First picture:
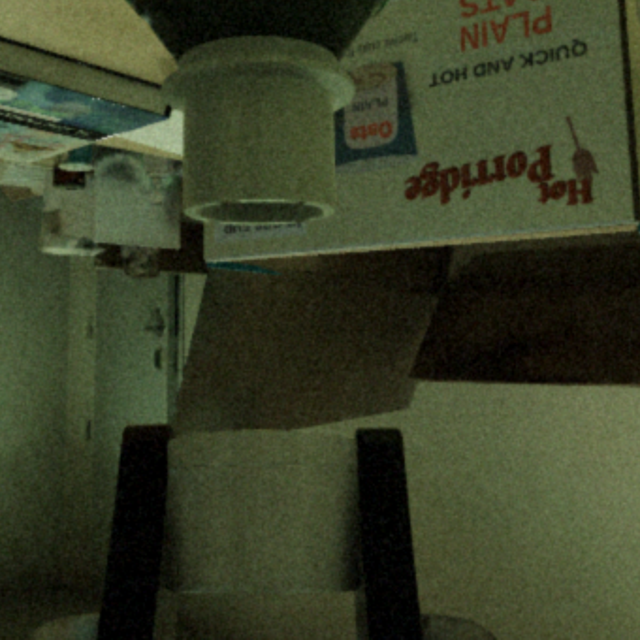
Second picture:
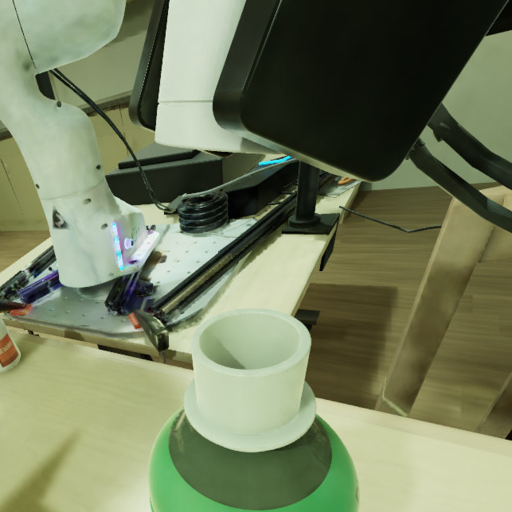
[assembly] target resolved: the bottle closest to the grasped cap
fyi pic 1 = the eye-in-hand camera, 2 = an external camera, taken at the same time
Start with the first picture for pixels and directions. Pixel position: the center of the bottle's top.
[259, 213]

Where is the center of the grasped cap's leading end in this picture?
[263, 445]

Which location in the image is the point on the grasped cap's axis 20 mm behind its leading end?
[262, 584]

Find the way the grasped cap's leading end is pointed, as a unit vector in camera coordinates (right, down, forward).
[0.00, -0.92, 0.40]

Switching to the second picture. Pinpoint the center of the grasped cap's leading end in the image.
[254, 145]

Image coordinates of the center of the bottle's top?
[247, 337]

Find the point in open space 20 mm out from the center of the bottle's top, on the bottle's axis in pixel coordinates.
[250, 252]

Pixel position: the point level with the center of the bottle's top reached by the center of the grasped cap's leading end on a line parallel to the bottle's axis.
[247, 338]

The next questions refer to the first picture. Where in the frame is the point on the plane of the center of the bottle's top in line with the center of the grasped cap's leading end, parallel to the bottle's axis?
[260, 213]

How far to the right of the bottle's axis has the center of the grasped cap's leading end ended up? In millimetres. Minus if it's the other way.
0

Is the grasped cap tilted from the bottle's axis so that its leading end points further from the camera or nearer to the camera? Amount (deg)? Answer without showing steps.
further, 16 degrees

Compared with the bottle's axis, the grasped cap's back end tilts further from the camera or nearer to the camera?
nearer

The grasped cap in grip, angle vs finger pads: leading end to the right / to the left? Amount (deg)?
0 degrees

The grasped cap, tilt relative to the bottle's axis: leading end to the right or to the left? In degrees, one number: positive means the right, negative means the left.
1

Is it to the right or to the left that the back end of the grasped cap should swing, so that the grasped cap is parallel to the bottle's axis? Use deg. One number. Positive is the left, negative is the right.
-1
